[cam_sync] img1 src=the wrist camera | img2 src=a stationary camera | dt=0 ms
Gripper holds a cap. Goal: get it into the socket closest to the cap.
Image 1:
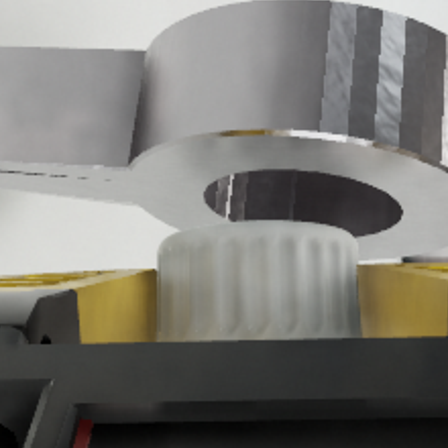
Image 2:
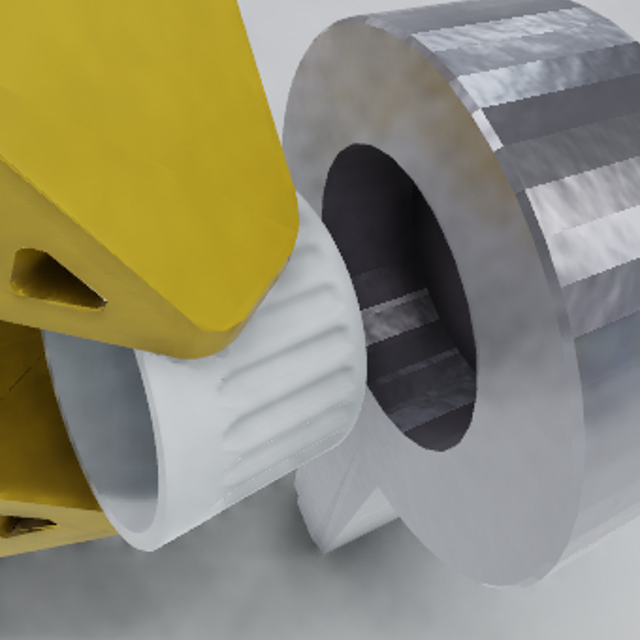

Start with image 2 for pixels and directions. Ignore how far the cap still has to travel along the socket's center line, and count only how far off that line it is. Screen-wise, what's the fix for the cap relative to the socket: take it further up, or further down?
Take it further down on the screen.
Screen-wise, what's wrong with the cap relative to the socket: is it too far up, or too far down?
It's too far up on the screen.
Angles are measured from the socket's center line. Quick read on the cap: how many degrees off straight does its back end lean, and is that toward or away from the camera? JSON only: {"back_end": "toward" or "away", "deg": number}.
{"back_end": "toward", "deg": 10}
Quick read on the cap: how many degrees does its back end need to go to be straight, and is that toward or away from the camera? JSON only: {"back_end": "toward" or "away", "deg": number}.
{"back_end": "away", "deg": 10}
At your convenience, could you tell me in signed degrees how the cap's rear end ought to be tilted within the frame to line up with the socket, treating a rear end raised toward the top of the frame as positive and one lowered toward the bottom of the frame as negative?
+3°
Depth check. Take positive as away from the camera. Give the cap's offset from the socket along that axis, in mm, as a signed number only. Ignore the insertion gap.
+8.0
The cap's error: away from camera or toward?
Away from the camera.
